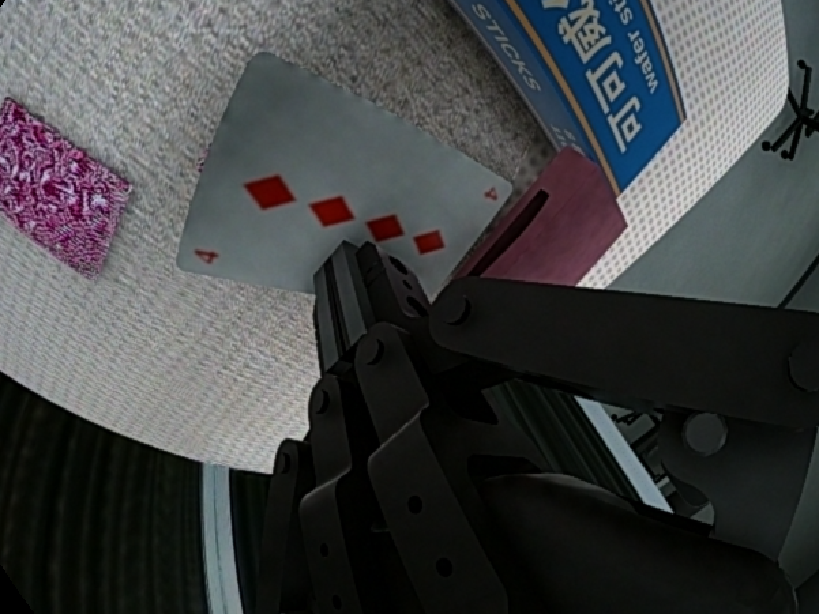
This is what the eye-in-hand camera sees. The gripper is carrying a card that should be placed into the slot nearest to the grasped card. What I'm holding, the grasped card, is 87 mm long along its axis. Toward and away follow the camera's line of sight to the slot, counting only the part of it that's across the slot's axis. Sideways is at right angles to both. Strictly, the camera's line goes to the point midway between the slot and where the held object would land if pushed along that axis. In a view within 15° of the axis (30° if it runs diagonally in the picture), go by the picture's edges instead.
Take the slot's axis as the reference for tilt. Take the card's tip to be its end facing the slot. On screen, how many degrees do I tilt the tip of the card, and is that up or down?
4°, down

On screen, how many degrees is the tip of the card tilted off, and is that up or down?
4°, up

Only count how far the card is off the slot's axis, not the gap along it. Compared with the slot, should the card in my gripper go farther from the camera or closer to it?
It should go closer to the camera.

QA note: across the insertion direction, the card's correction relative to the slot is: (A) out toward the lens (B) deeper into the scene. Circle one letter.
A

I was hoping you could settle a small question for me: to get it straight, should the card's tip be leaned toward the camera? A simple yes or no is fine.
No

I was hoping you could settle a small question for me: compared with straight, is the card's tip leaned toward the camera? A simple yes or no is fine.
Yes
